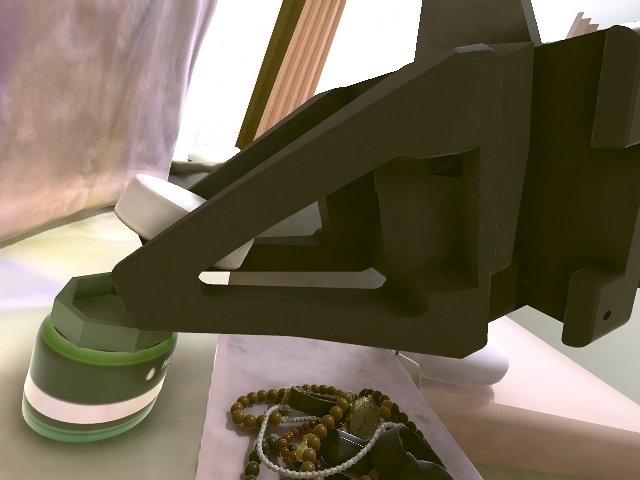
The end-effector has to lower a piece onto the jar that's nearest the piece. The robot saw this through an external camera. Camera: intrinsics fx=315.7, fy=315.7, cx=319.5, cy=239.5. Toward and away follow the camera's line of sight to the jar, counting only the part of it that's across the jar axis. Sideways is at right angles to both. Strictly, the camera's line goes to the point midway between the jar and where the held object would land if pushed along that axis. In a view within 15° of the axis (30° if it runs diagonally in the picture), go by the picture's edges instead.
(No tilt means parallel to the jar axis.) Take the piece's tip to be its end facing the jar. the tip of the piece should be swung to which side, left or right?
right
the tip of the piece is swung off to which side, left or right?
left
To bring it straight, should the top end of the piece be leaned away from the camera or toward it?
Lean it 2 degrees toward the camera.
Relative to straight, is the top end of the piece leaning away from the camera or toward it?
It leans 2 degrees away from the camera.
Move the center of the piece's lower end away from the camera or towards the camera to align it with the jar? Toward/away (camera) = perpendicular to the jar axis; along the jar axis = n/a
Towards
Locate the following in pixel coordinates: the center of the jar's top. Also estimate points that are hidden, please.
(125, 296)
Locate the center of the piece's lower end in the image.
(182, 237)
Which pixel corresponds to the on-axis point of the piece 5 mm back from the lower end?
(191, 220)
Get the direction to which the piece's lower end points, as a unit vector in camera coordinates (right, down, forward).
[-0.50, 0.86, 0.08]
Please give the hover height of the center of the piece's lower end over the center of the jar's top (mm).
16.9
